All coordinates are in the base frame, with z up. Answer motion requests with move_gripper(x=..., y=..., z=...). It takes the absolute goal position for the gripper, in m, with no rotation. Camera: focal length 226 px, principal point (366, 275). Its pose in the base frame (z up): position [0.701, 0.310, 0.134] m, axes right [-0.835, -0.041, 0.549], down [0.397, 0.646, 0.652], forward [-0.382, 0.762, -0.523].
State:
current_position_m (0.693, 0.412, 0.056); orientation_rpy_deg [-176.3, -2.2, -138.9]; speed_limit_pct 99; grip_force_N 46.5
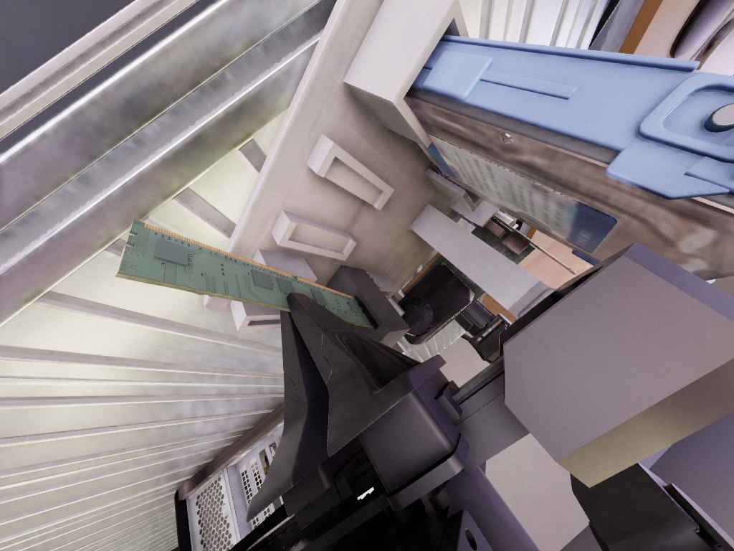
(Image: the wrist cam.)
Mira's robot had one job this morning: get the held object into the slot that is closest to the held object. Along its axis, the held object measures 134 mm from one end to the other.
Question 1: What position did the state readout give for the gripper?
(0.693, 0.412, 0.056)
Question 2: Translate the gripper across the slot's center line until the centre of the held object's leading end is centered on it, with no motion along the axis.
move_gripper(x=0.693, y=0.412, z=0.056)
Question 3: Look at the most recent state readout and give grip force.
46.5 N
